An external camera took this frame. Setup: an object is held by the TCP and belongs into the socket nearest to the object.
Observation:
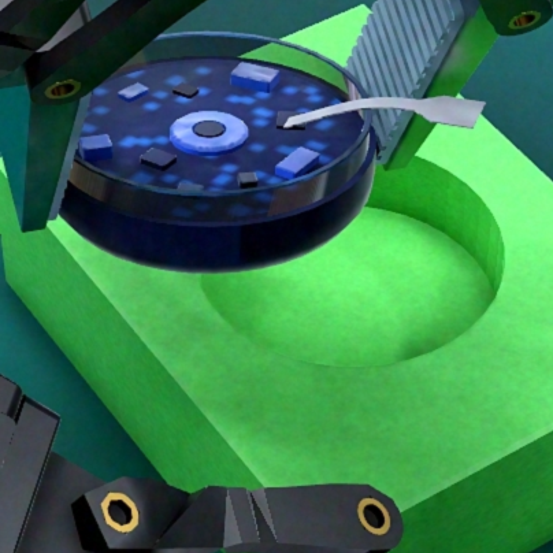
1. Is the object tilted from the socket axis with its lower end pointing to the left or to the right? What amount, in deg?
left, 0.6°

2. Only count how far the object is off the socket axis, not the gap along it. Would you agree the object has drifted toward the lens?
Yes

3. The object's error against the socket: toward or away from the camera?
Toward

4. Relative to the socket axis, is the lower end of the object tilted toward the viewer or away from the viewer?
toward

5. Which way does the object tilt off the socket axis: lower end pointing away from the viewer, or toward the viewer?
toward

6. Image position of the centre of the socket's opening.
(349, 249)

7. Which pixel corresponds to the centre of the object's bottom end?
(209, 196)

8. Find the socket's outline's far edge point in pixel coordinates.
(347, 143)

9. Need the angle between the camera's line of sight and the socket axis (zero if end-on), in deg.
44.4°

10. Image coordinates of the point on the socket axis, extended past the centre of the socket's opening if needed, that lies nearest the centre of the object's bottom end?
(353, 139)

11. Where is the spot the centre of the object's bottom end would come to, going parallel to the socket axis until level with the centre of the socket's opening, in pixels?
(211, 306)

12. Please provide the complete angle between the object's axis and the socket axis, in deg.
12.3°
